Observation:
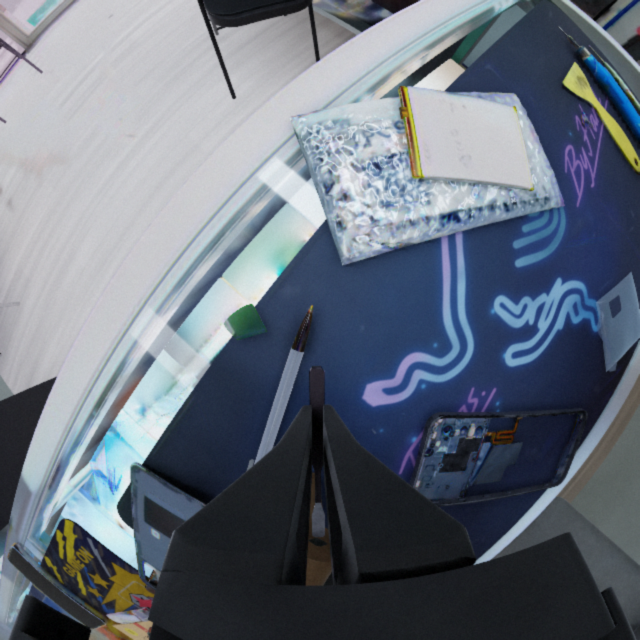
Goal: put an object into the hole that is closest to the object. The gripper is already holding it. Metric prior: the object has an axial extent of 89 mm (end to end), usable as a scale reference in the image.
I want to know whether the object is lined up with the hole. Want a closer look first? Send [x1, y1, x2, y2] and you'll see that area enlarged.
[270, 480, 370, 580]
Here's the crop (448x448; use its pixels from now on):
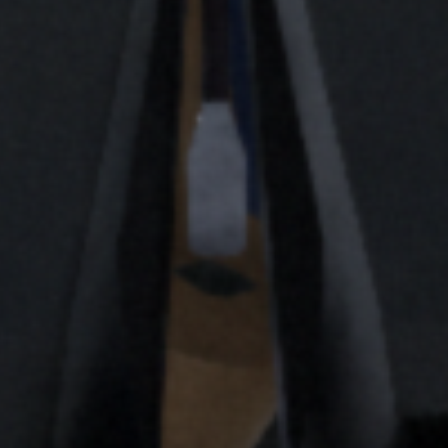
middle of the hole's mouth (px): (215, 278)
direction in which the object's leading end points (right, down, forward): [0.00, 0.98, 0.17]

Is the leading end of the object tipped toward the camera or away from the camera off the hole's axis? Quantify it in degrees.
away, 10 degrees

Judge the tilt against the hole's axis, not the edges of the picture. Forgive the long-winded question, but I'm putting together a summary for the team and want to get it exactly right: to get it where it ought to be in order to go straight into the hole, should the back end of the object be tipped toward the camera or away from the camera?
Away

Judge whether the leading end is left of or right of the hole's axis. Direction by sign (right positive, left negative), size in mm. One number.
-0.9

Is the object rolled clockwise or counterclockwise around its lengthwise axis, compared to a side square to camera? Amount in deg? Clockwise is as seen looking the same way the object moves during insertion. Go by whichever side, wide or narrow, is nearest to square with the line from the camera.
Can't tell exactly from this view: probably between 3 degrees clockwise and 26 degrees counterclockwise. A closer look or another angle would help.
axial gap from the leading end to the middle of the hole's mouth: 1.8 mm
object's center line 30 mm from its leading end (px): (215, 63)

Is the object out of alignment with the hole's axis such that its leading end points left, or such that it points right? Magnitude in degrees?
right, 16 degrees

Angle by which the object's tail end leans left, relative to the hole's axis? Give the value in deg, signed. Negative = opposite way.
16
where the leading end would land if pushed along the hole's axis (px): (212, 265)

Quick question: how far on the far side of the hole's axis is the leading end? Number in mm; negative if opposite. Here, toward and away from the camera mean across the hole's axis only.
1.9

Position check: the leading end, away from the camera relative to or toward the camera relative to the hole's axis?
away
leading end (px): (217, 255)
